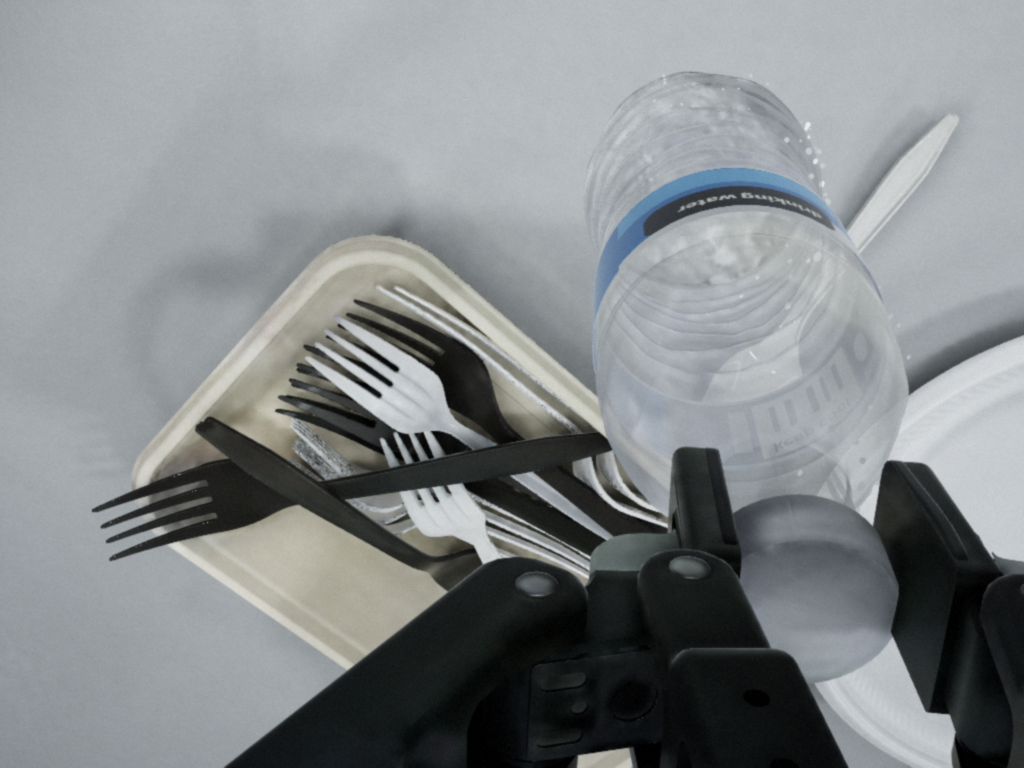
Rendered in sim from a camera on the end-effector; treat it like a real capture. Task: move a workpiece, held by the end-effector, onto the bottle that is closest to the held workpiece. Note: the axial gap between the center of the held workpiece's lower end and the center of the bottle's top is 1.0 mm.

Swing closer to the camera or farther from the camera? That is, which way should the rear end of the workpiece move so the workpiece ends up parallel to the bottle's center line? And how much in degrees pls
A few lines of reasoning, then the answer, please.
If it were straight, the workpiece would be seen about 40° from end-on
It's seen about 40° from end-on
Its rear end leans 40 - 40 = 0°
Answer: 0 degrees
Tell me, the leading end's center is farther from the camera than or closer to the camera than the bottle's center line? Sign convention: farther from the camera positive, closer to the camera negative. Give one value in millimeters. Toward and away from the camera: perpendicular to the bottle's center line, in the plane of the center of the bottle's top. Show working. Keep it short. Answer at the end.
Leading end at (789, 565), bottle at (782, 537)
Gap along the axis ≈ 1.0 mm
Pushed straight on, it lands at (788, 562)
Its miss has a component of 25.4 px farther from the camera
Scale that way ≈ 4.91 px/mm
Offset = 25.4 / 4.91 = 5.2 mm
Answer: 5.2
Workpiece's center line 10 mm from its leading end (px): (799, 608)
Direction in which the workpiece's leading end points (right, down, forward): [0.08, -0.49, 0.87]
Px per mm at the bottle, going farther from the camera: 5.0
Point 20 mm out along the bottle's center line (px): (803, 623)
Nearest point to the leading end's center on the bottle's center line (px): (783, 541)
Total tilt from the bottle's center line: 0 degrees
